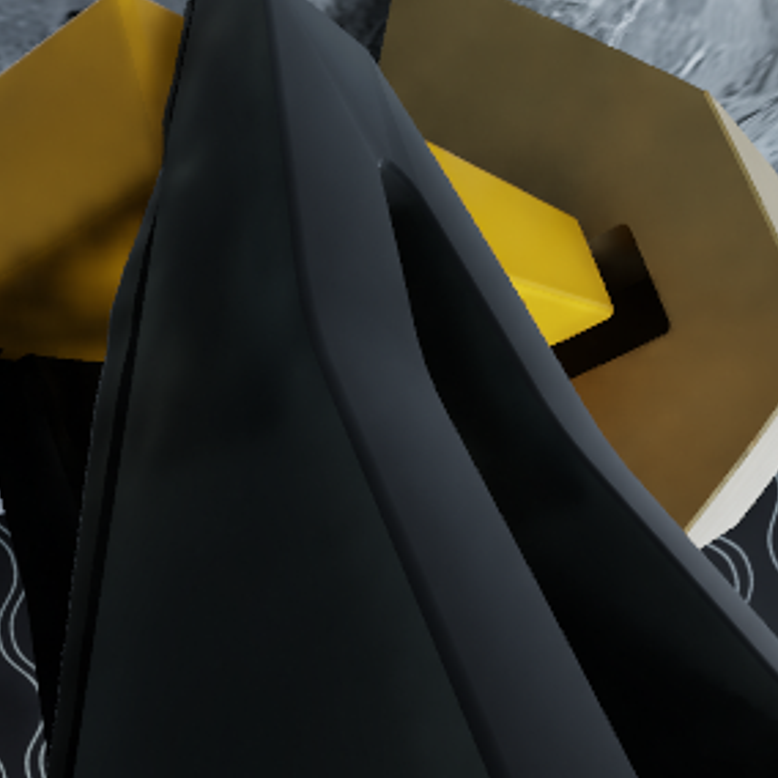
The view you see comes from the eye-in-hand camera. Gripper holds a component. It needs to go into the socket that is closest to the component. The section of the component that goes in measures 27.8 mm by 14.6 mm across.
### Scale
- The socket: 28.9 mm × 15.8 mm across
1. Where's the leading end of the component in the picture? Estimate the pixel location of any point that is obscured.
(506, 309)

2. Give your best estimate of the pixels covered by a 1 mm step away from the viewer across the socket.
7.0

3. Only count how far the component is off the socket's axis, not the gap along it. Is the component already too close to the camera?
No

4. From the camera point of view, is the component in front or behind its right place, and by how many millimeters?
Behind, 6.5 mm

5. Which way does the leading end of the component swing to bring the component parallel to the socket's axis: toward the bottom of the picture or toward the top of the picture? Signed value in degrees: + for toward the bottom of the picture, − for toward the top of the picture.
-1.1

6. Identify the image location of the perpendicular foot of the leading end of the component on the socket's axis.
(549, 322)

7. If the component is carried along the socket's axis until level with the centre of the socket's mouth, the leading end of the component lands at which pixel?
(511, 310)

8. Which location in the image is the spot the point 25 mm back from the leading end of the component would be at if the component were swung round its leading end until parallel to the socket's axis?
(421, 293)

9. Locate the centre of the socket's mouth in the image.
(553, 322)

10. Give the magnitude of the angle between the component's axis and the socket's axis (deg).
1.3°
